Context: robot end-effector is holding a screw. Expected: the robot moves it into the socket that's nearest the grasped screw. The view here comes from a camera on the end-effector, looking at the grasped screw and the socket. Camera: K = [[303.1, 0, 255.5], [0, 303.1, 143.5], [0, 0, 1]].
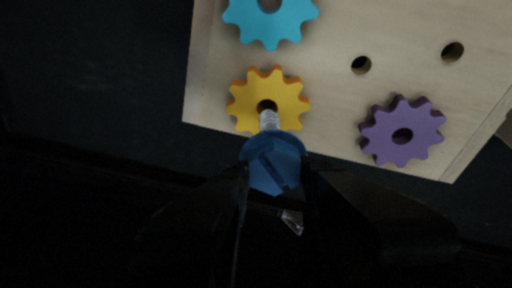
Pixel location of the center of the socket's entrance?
(267, 108)

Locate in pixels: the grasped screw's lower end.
(267, 116)

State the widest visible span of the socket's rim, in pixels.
21 px

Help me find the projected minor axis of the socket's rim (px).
19 px

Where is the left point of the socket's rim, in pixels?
(256, 108)

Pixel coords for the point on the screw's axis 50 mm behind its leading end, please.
(272, 163)

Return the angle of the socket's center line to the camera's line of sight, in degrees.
28°

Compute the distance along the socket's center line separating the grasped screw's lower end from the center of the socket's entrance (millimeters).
3.6 mm

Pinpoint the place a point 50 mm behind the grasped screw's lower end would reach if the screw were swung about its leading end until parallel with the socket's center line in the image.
(263, 166)

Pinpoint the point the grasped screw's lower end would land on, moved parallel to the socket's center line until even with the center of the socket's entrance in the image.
(267, 114)

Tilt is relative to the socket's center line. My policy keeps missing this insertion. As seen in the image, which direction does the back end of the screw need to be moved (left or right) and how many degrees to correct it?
Left, 5 degrees

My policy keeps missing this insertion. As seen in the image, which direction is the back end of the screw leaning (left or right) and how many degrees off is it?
Right, 5 degrees

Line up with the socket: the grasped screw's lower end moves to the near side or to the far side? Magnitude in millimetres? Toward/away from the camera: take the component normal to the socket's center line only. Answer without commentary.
Near side, 3.7 mm

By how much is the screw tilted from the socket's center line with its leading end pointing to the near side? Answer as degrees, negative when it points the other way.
-3

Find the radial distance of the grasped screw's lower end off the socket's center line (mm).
3.8 mm
